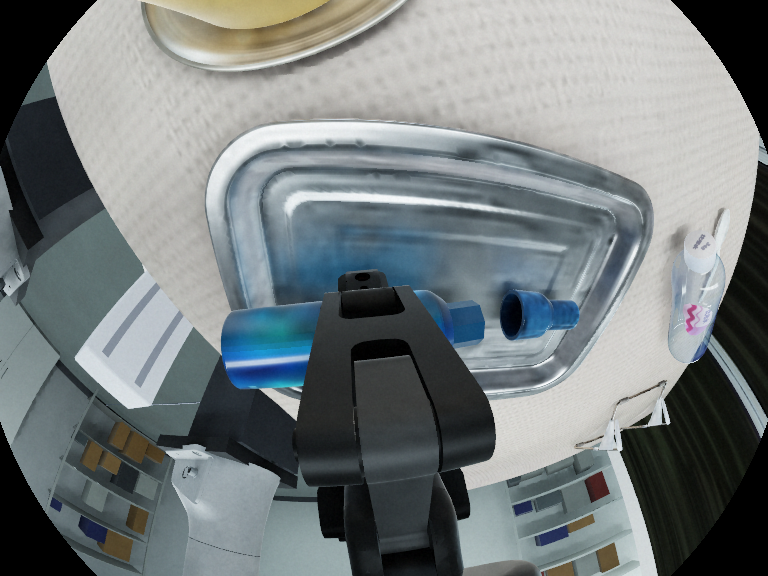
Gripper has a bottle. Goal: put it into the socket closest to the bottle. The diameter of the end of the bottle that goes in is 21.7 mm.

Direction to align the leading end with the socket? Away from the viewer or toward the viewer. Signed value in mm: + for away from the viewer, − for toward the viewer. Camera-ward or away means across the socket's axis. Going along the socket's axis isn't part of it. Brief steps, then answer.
Leading end at [475, 322], socket at [510, 315]
Gap along the axis ≈ 24.5 mm
Pushed straight in, it lands at [515, 322]
Its miss has a component of 4.3 px toward the viewer
Scale that way ≈ 0.87 px/mm
Offset = 4.3 / 0.87 = 4.9 mm
Answer: +4.9
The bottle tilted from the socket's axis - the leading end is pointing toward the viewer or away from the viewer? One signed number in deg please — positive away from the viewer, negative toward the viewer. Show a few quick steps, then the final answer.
If it were straight, the bottle would be seen about 68° from end-on
It's seen about 65° from end-on
Its rear end leans 68 - 65 = 3° toward the viewer, so its leading end points away from the viewer
Answer: +3
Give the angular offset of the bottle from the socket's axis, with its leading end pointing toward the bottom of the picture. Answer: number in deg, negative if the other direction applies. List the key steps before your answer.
Leading end at [475, 322]
50 mm back along its center line: [380, 336]
If it were straight, that would be at [378, 320]
The difference has a component of 15.3 px toward the bottom of the picture
At about 2.05 px/mm, that's 15.3 / 2.05 = 7.5 mm
Its rear end leans asin(7.5 / 50) = 9° that way, so its leading end points toward the top of the picture
Answer: -9
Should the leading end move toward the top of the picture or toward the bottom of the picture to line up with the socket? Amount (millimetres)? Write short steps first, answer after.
Leading end at [475, 322], socket at [510, 315]
Gap along the axis ≈ 24.5 mm
Pushed straight in, it lands at [515, 322]
Its miss has a component of 6.9 px toward the bottom of the picture
Scale that way ≈ 1.79 px/mm
Offset = 6.9 / 1.79 = 3.9 mm
Answer: Up, 3.9 mm
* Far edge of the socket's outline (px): [501, 315]
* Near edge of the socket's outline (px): [522, 314]
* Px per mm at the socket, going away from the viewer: 0.8
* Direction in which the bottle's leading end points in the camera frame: [0.99, -0.11, 0.13]
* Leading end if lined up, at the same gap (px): [471, 314]
